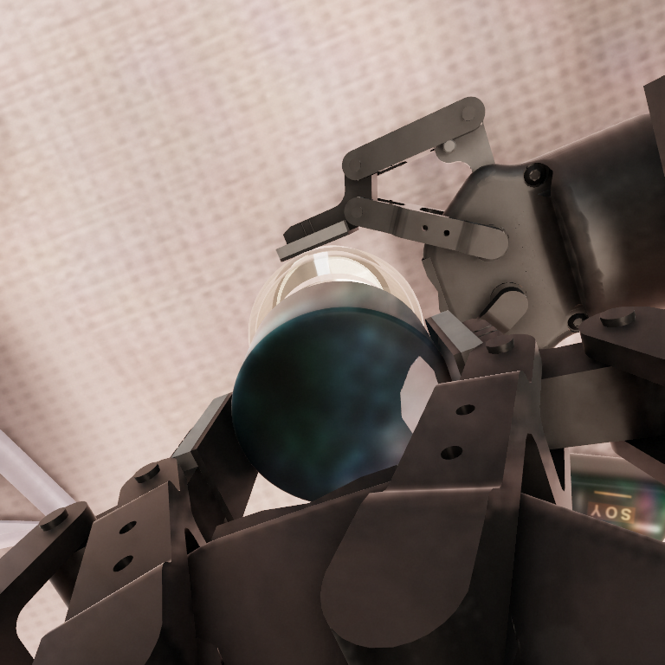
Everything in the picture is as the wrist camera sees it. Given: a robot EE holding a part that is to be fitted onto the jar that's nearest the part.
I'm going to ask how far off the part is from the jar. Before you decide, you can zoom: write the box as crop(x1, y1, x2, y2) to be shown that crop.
crop(160, 250, 510, 600)
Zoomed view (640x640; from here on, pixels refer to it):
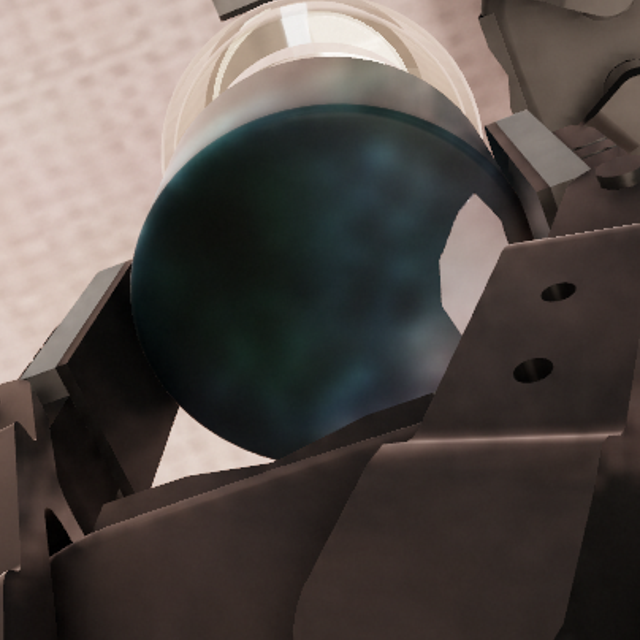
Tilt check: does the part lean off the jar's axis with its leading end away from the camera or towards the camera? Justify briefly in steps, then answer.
If it were straight, the part would be seen about 17° from end-on
It's seen about 25° from end-on
Its rear end leans 25 - 17 = 8° away from the camera, so its leading end points towards the camera
Answer: Towards
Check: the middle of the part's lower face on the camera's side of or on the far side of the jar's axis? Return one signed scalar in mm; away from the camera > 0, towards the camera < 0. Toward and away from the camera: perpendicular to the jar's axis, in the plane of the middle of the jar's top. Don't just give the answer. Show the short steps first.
Leading end at (330, 221), jar at (328, 195)
Gap along the axis ≈ 14.6 mm
Pushed straight on, it lands at (327, 199)
Its miss has a component of 3.9 px away from the camera
Scale that way ≈ 4.99 px/mm
Offset = 3.9 / 4.99 = 0.8 mm
Answer: 0.8
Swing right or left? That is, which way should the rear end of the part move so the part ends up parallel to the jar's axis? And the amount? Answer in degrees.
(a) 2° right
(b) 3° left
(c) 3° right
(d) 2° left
a
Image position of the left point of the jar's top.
(185, 215)
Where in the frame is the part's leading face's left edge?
(163, 242)
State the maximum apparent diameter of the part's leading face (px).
339 px
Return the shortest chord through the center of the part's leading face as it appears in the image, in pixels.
307 px
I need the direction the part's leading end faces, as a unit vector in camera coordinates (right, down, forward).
[-0.01, -0.35, 0.94]
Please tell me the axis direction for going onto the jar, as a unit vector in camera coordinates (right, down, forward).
[-0.02, -0.20, 0.98]
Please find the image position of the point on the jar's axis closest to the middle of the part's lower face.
(331, 217)
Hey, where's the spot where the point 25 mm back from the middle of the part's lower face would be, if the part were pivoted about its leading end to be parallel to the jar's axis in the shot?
(337, 270)
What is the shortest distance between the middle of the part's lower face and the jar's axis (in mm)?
0.8 mm
